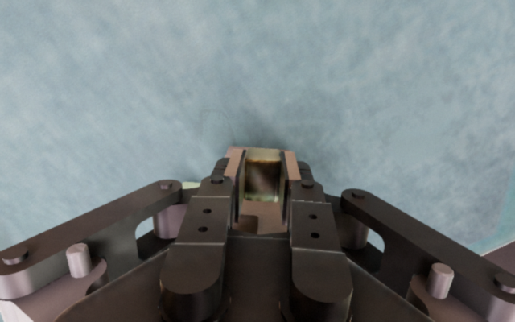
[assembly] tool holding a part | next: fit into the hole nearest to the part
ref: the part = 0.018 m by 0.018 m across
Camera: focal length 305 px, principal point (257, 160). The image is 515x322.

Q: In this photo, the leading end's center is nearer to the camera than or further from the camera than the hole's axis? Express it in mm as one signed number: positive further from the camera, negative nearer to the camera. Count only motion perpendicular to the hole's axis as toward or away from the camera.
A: -4.5

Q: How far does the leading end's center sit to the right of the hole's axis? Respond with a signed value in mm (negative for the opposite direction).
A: 11.1

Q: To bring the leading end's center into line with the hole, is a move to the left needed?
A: Yes

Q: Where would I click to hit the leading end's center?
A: (261, 193)

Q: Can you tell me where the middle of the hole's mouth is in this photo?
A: (239, 224)

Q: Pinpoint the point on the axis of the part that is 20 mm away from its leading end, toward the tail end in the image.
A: (263, 159)

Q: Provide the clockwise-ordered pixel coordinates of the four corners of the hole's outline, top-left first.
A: (223, 213), (258, 215), (257, 236), (218, 233)

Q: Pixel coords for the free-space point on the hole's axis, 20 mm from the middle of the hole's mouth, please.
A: (241, 193)

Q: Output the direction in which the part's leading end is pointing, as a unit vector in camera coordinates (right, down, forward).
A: [-0.04, 0.92, 0.38]

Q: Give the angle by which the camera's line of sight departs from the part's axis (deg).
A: 62 degrees

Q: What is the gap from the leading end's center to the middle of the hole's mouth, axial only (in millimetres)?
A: 22.5 mm

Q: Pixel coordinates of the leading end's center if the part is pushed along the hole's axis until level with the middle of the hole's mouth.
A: (259, 229)

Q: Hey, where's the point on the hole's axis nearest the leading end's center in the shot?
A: (241, 188)
